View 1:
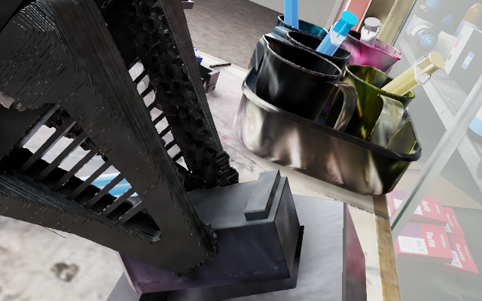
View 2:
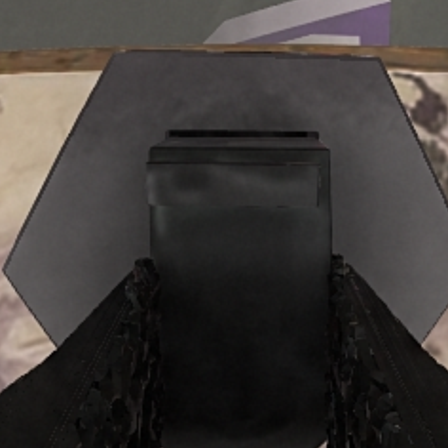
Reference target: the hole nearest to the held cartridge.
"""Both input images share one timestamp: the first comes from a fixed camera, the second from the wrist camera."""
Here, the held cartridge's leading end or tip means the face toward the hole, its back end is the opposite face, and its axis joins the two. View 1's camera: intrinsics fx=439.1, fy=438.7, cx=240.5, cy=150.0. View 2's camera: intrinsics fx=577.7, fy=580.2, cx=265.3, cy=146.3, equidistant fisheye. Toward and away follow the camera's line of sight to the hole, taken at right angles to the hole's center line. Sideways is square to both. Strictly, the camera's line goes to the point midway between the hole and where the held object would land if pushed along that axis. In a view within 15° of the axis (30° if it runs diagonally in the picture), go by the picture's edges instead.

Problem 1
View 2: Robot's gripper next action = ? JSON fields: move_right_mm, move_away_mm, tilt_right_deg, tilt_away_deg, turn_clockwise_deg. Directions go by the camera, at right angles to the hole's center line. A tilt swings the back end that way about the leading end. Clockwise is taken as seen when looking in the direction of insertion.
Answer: {"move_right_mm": 0.0, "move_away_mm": -0.1, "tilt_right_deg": 4, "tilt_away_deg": 6, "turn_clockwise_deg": 1}
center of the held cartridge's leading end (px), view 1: (213, 259)
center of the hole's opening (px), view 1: (218, 267)
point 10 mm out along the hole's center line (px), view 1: (206, 245)
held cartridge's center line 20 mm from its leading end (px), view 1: (195, 208)
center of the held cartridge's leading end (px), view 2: (246, 284)
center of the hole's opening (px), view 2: (245, 276)
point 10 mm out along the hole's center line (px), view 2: (248, 297)
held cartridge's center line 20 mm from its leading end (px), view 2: (244, 325)
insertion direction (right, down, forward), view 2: [-0.10, -0.18, 0.98]
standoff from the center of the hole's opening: 4.1 mm
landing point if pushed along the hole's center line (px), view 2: (245, 276)
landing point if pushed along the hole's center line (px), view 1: (218, 268)
